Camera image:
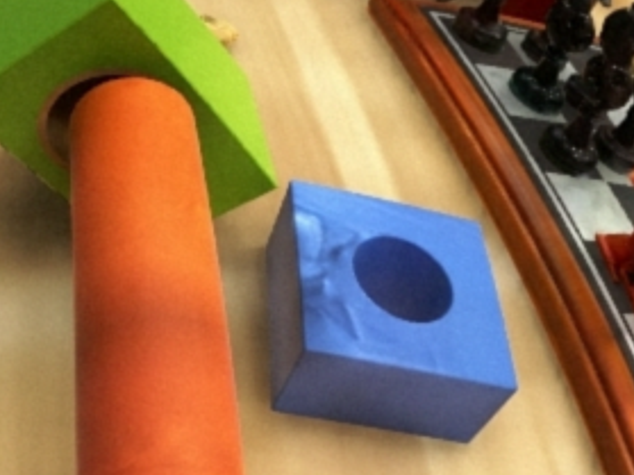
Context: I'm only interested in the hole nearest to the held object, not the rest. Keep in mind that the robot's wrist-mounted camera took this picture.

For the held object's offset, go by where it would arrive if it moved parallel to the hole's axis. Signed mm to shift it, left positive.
5.7 mm
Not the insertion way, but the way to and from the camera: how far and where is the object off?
5.2 mm too close to the camera
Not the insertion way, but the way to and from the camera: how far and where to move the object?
5.2 mm farther from the camera
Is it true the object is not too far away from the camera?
Yes
